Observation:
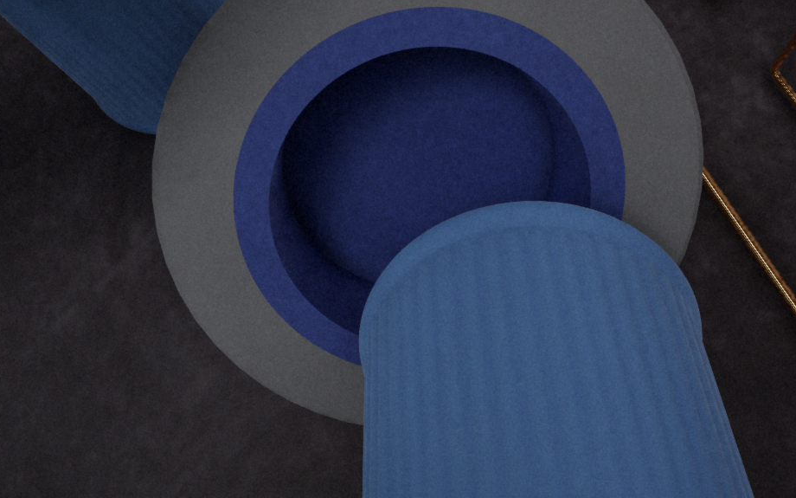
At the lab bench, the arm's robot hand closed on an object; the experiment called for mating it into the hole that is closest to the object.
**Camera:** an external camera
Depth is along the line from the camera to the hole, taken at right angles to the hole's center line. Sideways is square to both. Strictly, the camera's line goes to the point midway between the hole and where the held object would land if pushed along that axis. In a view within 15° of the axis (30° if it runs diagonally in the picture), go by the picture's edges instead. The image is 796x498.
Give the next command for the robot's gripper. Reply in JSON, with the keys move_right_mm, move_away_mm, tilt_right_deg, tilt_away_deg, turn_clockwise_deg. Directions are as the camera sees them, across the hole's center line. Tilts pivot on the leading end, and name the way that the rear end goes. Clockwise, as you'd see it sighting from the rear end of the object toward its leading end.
{"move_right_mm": -9.9, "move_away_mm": -32.7, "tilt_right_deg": 9, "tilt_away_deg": -2, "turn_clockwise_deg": 0}
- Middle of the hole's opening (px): (430, 211)
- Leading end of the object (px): (524, 348)
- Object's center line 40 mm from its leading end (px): (543, 481)
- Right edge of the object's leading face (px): (696, 308)
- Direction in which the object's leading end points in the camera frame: [0.10, -0.46, 0.88]
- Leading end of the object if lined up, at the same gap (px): (441, 248)
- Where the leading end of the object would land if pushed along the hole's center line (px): (504, 302)
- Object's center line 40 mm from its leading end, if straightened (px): (575, 469)
